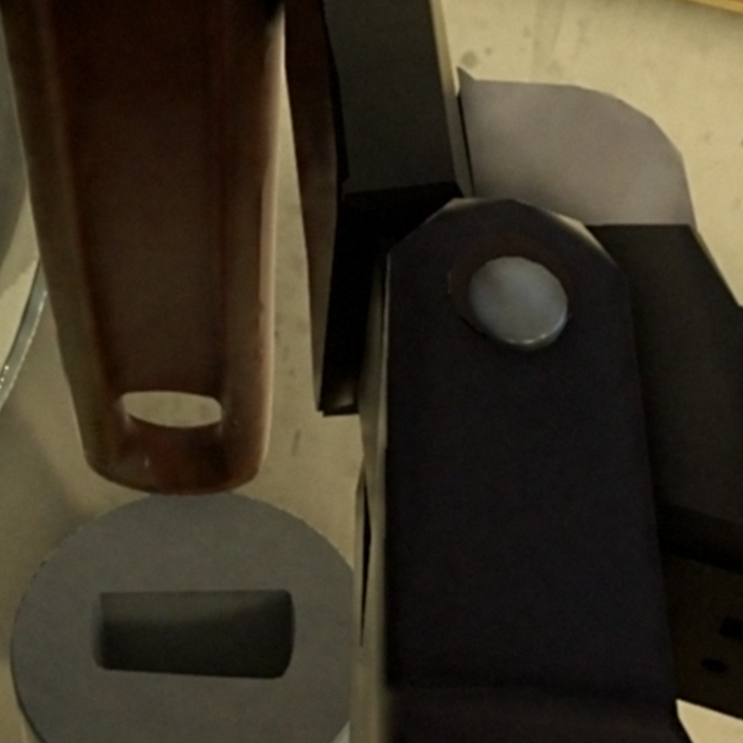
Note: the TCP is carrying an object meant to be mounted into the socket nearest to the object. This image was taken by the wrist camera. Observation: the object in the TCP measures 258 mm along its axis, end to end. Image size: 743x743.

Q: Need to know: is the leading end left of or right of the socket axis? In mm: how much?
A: left, 0.4 mm
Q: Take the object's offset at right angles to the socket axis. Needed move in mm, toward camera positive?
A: -2.3 mm
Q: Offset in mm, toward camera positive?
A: 2.3 mm
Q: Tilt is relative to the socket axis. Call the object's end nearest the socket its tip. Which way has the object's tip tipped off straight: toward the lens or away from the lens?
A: Away from the lens, by 18°.
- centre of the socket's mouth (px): (192, 634)
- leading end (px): (177, 470)
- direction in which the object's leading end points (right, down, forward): [0.01, 0.55, 0.84]
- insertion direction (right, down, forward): [0.04, 0.78, 0.63]
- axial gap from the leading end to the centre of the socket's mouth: 35.0 mm
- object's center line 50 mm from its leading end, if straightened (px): (152, 132)
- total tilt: 18°
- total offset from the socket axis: 2.3 mm
